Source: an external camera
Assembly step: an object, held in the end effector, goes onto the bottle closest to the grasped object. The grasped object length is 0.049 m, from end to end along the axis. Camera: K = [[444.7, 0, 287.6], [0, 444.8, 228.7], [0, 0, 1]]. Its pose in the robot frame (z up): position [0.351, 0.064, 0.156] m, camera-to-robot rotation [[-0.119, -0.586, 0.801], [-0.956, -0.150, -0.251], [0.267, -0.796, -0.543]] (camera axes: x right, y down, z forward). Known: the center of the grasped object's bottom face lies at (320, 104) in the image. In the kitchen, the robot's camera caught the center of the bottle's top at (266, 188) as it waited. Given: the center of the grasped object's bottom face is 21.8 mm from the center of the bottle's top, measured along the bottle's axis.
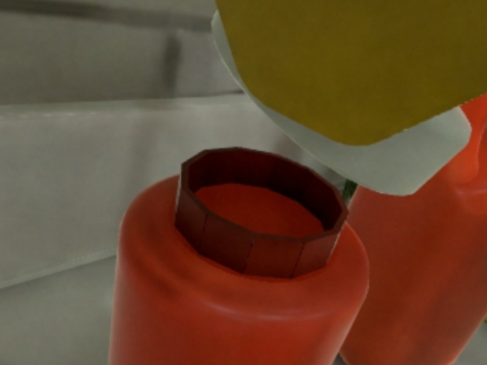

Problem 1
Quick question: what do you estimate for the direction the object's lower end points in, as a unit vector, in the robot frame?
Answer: [0.11, 0.33, -0.94]

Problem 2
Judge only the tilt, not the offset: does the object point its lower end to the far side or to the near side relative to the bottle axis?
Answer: Far side

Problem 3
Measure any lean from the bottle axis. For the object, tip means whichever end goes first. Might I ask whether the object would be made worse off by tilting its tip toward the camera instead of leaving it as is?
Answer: No

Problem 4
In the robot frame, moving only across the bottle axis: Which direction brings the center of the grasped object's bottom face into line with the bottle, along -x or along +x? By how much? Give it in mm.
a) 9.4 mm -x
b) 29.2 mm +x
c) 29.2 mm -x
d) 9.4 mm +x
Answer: d

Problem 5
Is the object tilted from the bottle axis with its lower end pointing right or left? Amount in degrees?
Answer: 21° left

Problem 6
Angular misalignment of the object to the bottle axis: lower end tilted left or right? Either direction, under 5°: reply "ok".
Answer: Left

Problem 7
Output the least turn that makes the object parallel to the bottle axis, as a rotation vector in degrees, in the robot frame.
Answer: [-20, 7, 0]

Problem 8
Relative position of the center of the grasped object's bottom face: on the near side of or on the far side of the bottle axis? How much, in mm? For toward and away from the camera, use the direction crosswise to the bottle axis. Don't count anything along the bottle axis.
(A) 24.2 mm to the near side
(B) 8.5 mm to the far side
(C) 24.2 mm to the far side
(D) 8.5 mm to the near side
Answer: D

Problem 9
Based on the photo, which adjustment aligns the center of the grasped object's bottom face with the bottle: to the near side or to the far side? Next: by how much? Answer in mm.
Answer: 8.5 mm to the far side
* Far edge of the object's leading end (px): (328, 71)
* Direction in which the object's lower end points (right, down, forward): [-0.58, 0.63, 0.51]
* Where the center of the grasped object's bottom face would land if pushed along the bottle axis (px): (284, 216)
